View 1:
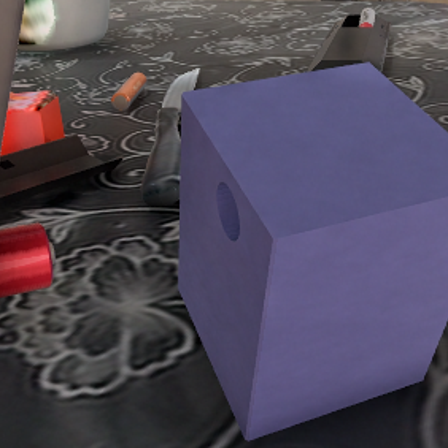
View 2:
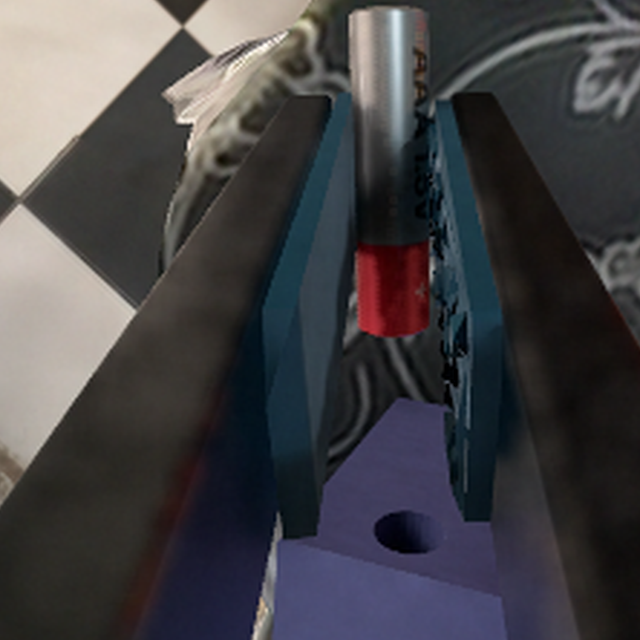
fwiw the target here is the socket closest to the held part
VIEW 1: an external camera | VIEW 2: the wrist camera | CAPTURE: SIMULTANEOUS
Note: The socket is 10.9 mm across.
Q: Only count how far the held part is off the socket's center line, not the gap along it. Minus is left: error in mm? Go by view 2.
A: -4.3 mm
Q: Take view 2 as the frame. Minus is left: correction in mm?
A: 4.3 mm
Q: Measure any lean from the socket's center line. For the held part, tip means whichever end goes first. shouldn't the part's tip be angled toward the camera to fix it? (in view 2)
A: yes
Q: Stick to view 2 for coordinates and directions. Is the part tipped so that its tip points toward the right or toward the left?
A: Its tip points toward the right.
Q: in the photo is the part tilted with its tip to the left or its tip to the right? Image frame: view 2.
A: right
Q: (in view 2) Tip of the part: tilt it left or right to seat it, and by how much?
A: Left by 4°
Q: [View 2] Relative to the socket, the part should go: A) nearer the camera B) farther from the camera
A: B
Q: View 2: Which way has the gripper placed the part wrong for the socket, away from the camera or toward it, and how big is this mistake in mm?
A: Toward the camera, 2.1 mm.
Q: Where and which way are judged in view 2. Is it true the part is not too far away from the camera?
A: Yes
